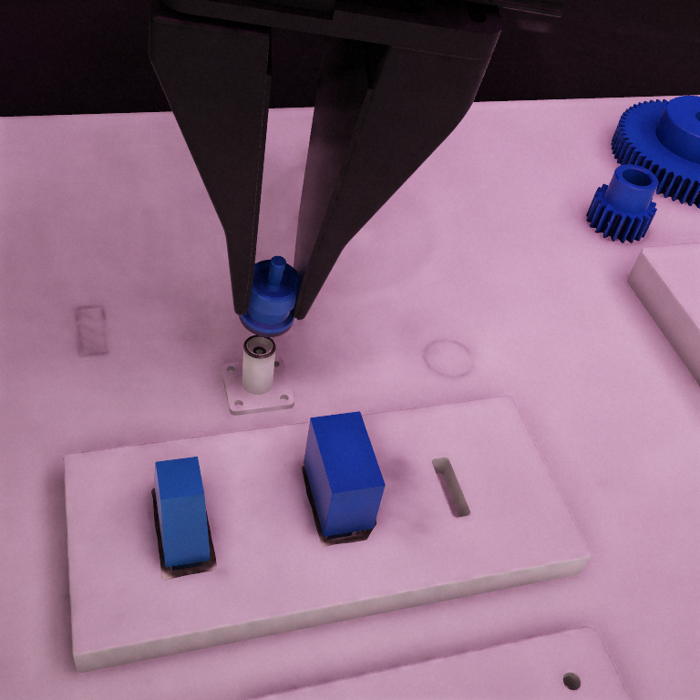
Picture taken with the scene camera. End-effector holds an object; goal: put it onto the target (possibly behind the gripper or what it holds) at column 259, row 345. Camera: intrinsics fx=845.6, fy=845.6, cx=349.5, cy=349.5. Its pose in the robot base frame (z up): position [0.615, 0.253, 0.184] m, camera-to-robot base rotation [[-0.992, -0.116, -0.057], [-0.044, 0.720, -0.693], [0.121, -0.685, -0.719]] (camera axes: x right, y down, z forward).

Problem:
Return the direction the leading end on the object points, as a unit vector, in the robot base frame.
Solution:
[0.10, -0.15, -0.98]

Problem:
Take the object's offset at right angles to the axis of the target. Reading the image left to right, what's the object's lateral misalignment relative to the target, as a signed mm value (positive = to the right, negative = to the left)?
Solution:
+1 mm

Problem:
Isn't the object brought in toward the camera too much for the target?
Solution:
No

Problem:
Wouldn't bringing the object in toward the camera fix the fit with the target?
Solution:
Yes

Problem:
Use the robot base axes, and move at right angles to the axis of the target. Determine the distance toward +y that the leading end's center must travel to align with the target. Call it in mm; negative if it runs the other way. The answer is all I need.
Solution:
+4

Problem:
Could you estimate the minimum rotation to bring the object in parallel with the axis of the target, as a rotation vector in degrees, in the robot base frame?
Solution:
[8, 6, 0]

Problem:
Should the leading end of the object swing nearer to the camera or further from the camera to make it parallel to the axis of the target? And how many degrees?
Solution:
Nearer, 9 degrees

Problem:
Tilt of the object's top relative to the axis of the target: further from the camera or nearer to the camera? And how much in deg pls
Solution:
Nearer, 9 degrees
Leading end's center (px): (266, 315)
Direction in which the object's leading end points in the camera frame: [-0.21, 0.56, 0.80]

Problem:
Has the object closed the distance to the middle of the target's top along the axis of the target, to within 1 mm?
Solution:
No
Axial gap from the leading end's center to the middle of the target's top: 7 mm
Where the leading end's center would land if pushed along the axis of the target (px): (265, 333)
